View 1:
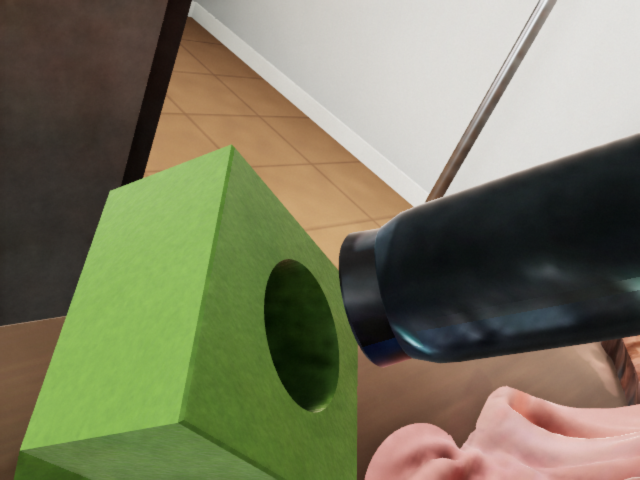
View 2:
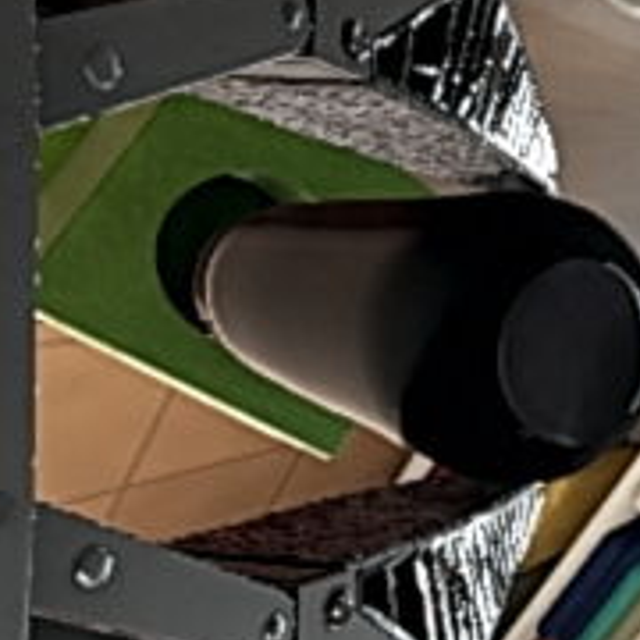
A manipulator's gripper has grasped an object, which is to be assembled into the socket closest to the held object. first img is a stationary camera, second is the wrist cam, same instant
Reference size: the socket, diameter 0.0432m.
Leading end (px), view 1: (366, 299)
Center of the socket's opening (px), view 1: (305, 333)
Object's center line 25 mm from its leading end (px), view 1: (456, 278)
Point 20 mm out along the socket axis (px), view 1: (370, 318)
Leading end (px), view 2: (282, 287)
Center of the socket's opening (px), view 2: (256, 260)
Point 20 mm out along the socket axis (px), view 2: (287, 265)
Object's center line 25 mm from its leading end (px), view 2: (322, 296)
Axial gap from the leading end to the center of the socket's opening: 19.7 mm
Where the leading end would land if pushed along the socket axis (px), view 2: (252, 281)
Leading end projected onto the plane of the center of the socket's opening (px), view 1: (302, 314)
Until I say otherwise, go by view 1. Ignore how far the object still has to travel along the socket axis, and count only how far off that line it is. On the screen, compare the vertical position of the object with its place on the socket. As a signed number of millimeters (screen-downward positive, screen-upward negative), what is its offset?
-5.3 mm
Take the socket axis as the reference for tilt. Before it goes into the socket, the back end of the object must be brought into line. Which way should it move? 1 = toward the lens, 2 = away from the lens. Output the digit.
1
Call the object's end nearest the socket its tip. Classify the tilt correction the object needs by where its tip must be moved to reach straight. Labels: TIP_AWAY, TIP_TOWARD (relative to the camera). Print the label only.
TIP_AWAY
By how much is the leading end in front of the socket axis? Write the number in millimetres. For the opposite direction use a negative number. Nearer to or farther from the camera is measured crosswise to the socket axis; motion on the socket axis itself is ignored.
-1.2
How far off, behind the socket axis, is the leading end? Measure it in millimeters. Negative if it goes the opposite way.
+1.2
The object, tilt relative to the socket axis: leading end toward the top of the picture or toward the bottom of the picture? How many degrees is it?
0 deg
